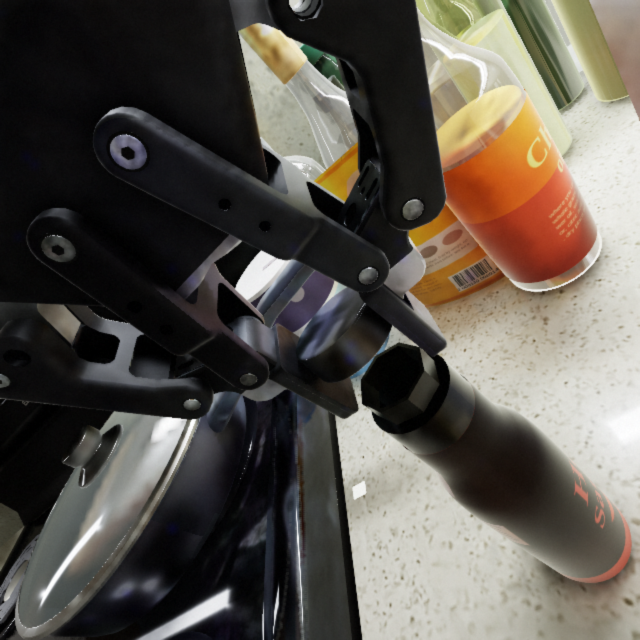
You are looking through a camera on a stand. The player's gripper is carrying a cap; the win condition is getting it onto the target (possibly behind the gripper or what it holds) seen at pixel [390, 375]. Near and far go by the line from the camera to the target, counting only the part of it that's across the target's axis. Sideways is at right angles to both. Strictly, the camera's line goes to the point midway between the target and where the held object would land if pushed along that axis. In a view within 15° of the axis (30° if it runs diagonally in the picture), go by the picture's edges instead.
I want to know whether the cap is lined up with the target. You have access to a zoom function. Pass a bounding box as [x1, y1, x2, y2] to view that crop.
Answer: [300, 270, 510, 480]
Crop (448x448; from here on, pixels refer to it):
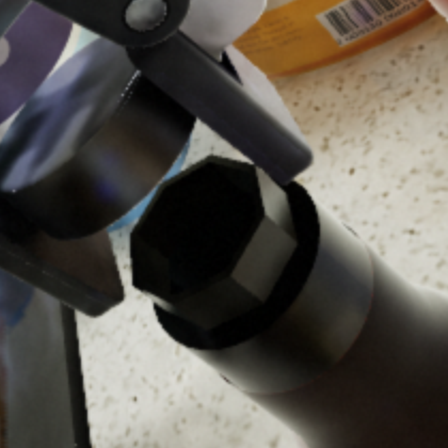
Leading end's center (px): (120, 157)
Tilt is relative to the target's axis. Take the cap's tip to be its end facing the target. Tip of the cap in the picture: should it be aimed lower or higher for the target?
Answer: higher
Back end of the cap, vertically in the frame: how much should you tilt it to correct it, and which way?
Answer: 2°, down
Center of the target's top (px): (192, 225)
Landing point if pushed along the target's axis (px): (183, 210)
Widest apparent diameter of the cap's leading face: 212 px
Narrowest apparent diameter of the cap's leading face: 89 px
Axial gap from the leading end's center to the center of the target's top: 16 mm
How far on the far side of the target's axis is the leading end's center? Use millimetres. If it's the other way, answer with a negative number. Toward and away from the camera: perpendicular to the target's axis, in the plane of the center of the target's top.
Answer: 4
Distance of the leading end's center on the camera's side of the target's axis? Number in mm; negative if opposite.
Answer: -4
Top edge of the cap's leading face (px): (191, 78)
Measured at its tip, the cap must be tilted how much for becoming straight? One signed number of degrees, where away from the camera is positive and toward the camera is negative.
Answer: +9°
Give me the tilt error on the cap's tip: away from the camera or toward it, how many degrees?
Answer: Toward the camera, 9°
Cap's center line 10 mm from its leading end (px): (75, 115)
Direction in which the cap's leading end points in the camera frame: [0.70, 0.64, 0.32]
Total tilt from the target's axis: 9°
